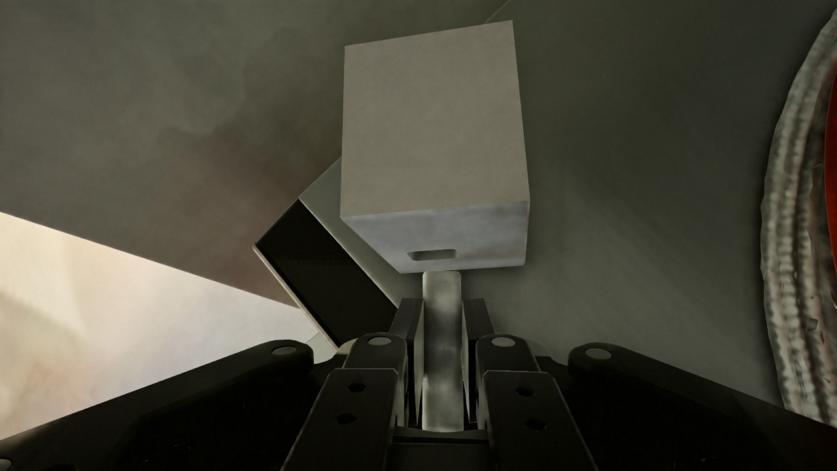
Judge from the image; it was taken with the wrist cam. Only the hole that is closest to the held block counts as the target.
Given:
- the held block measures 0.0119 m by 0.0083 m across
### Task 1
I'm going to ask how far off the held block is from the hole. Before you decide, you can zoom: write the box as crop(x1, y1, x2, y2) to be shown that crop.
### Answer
crop(340, 220, 560, 440)
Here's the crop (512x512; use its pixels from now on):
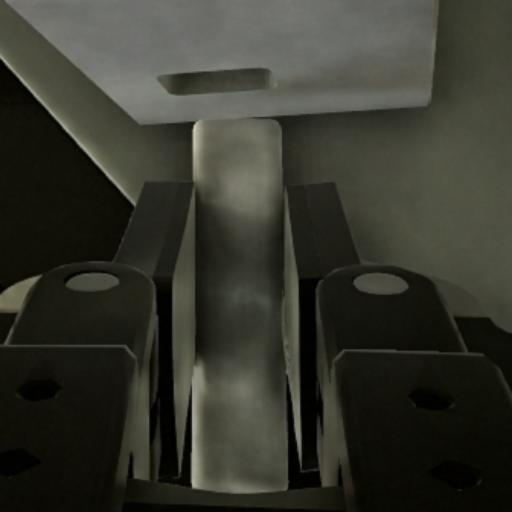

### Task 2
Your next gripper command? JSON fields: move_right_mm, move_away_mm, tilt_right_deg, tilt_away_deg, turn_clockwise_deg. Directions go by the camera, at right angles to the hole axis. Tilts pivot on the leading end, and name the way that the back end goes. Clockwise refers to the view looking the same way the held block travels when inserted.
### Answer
{"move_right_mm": -2.4, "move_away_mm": -3.2, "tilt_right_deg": 2, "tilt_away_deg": 0, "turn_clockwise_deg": -10}

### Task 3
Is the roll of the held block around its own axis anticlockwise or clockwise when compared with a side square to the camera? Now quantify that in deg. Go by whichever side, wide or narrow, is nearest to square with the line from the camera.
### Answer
2 deg clockwise

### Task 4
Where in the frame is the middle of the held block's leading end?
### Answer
(236, 123)

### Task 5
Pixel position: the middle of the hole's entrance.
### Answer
(217, 82)

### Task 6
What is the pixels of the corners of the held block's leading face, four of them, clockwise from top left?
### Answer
(193, 116), (281, 116), (277, 129), (193, 129)

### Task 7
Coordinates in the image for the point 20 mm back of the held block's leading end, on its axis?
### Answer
(237, 270)

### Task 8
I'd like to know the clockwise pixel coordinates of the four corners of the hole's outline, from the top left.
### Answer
(153, 75), (269, 66), (279, 88), (171, 96)

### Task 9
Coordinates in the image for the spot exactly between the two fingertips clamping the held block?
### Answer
(238, 260)

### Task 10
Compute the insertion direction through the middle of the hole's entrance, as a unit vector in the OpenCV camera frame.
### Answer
[-0.02, -0.96, 0.29]

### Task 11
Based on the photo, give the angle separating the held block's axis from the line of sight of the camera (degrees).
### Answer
77

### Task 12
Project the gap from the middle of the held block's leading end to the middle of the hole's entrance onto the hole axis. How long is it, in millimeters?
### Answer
5 mm

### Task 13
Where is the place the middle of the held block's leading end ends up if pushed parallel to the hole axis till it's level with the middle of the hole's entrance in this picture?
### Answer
(235, 87)

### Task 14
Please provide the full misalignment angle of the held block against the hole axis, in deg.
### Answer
2
